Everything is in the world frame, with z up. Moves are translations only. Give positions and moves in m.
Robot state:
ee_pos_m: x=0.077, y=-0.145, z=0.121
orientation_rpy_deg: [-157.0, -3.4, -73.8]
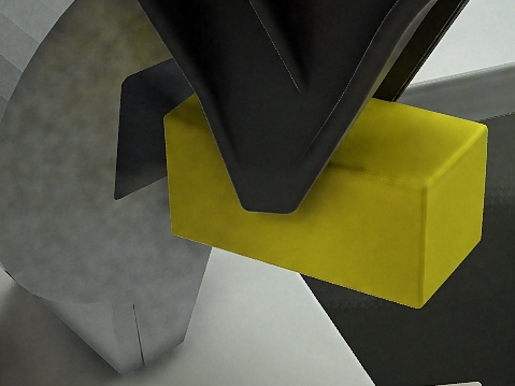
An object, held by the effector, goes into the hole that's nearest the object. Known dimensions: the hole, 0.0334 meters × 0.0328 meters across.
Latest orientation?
[-157.0, -3.4, -73.8]
